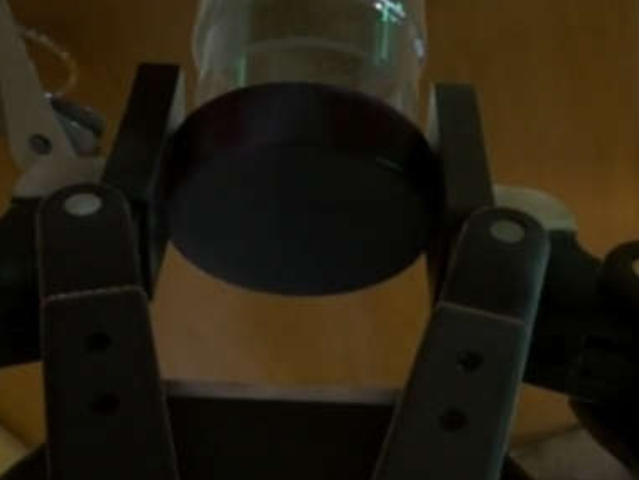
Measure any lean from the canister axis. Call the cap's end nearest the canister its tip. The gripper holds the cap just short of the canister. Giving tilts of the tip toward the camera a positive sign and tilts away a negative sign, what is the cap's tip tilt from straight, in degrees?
-3.0°

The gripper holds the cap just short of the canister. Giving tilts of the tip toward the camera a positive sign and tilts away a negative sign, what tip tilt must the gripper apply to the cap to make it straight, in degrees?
+3.0°
